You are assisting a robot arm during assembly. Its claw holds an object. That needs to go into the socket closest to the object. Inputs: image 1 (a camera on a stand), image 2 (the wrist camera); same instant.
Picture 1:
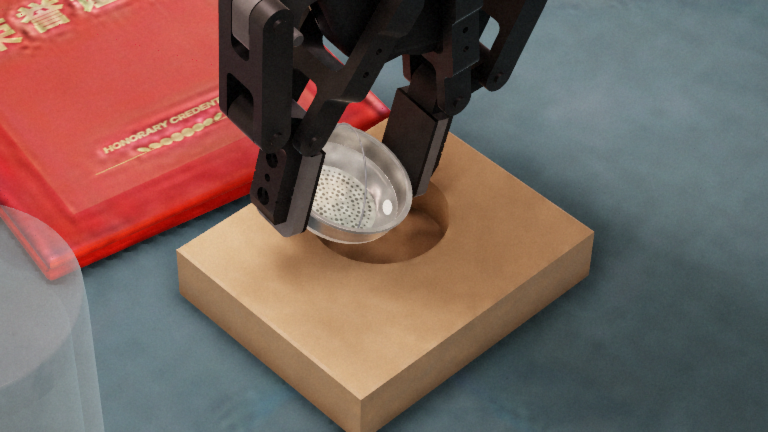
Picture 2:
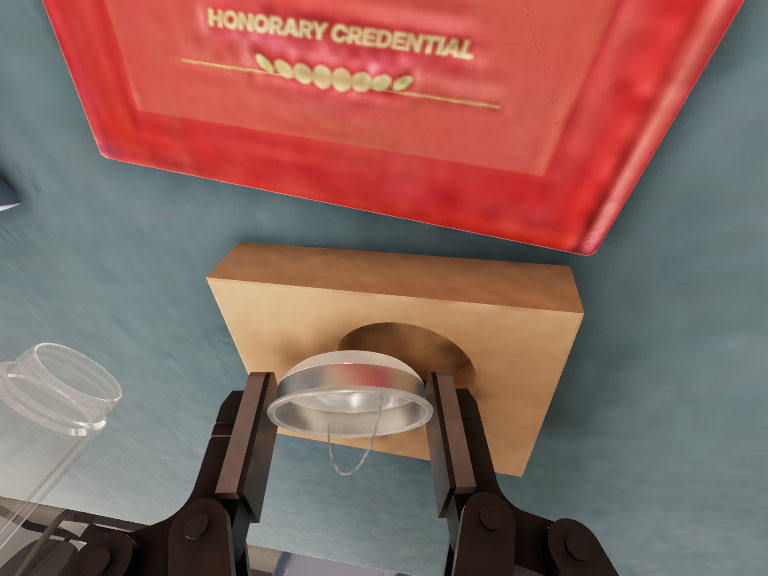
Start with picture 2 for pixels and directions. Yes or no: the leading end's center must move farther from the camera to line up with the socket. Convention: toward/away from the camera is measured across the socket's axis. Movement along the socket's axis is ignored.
Yes
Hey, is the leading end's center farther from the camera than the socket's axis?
No
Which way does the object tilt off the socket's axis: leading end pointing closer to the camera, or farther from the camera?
Closer
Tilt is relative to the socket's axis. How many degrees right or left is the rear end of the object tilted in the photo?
16° right.
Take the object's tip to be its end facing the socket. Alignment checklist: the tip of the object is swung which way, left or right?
left
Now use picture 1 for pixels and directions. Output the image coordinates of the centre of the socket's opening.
(379, 213)
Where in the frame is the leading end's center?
(331, 202)
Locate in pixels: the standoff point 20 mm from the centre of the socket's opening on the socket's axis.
(380, 173)
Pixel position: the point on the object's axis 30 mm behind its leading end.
(361, 149)
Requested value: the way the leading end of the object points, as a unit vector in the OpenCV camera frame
[-0.38, 0.61, 0.69]
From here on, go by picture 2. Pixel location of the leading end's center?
(352, 372)
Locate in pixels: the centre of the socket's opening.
(402, 374)
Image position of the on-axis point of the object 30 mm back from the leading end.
(350, 470)
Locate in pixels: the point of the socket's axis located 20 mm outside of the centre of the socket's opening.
(392, 424)
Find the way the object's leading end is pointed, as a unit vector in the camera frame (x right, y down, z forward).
[-0.03, -0.83, 0.56]
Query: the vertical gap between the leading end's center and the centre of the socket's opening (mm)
9 mm
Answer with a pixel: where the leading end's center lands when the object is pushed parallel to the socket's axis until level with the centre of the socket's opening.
(359, 351)
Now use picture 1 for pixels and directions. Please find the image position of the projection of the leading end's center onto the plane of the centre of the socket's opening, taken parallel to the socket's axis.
(331, 219)
